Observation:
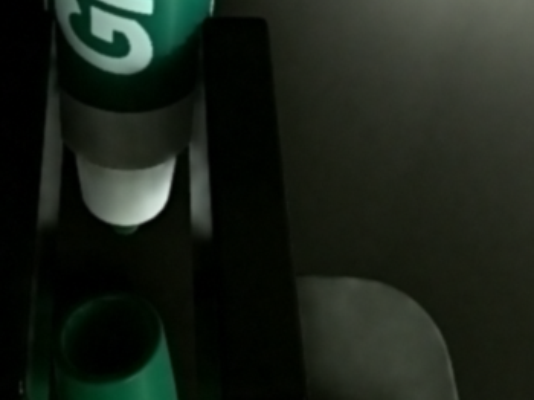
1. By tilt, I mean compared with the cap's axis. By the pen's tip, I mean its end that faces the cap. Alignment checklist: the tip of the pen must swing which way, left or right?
right
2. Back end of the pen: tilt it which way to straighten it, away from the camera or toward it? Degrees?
Away from the camera, 8°
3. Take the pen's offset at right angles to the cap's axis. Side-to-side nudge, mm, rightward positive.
-5.9 mm
